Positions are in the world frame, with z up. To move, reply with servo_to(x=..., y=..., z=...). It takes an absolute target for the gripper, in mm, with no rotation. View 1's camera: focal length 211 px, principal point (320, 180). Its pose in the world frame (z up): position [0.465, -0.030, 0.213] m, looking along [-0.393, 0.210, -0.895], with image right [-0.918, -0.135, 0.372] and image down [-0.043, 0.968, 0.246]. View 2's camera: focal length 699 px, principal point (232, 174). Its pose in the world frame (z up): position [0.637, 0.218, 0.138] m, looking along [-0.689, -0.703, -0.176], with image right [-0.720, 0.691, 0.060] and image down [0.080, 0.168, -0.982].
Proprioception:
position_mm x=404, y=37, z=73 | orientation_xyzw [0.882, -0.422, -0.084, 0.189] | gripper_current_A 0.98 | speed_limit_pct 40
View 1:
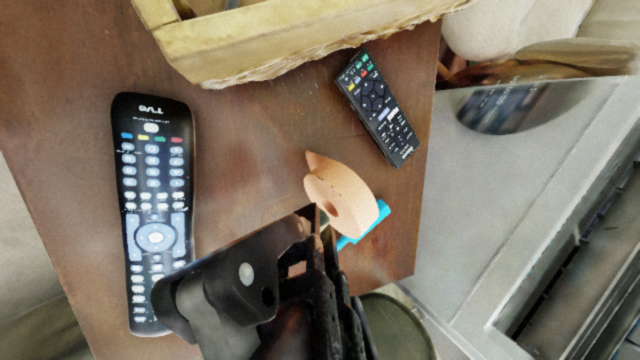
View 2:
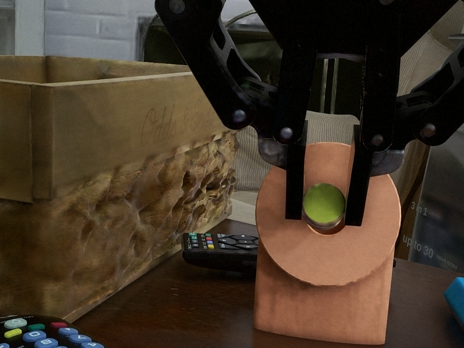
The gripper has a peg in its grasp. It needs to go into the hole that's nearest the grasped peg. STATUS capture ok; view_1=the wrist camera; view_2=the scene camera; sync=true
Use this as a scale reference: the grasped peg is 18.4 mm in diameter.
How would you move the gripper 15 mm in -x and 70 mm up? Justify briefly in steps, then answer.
Now at x=404, y=37, z=73
Move by x=-15, y=0, z=70
x: 404 - 15 = 389
y: 37 + 0 = 37
z: 73 + 70 = 143
Final answer: servo_to(x=389, y=37, z=143)
